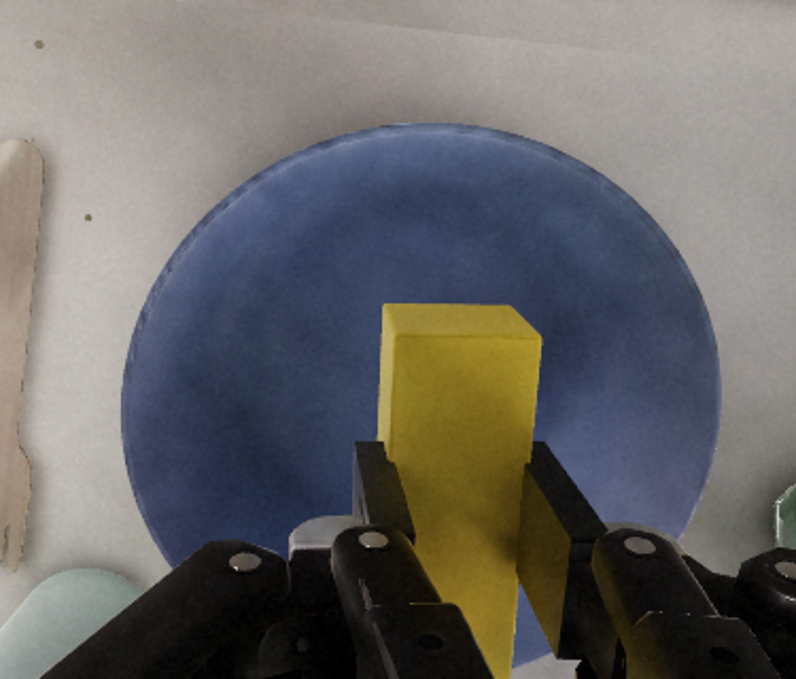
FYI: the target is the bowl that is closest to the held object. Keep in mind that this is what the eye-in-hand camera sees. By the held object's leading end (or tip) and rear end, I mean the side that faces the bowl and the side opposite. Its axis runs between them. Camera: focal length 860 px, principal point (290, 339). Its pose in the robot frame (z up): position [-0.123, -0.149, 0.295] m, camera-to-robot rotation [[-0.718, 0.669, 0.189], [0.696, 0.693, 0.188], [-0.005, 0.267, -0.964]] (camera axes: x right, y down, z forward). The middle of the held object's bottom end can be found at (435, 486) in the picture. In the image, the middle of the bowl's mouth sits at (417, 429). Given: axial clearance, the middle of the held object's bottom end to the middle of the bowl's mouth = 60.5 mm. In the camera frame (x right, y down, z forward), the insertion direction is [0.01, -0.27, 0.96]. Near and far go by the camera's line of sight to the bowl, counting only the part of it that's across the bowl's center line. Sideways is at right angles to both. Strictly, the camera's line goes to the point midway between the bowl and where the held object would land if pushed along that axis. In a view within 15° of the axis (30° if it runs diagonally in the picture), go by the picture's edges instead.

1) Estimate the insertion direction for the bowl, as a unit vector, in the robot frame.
[0.00, 0.00, -1.00]
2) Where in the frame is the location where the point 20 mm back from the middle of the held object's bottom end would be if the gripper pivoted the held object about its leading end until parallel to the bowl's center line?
(452, 532)
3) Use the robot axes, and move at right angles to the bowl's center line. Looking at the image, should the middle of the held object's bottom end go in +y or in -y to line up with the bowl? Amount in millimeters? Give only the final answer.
+y, 11.0 mm
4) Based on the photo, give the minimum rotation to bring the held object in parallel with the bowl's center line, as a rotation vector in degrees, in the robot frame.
[-1, -1, 0]
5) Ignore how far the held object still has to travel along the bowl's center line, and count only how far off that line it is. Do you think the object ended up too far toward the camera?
Yes
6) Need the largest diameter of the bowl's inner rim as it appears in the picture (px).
585 px
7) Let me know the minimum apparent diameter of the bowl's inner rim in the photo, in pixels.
541 px
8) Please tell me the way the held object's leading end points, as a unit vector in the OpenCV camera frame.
[0.02, -0.27, 0.96]
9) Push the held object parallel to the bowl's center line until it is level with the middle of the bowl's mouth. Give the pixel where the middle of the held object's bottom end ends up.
(401, 393)
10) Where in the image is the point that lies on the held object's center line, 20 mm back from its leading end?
(450, 532)
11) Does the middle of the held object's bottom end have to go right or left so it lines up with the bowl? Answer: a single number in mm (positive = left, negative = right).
-0.7
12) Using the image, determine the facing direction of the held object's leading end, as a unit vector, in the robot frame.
[-0.01, 0.01, -1.00]
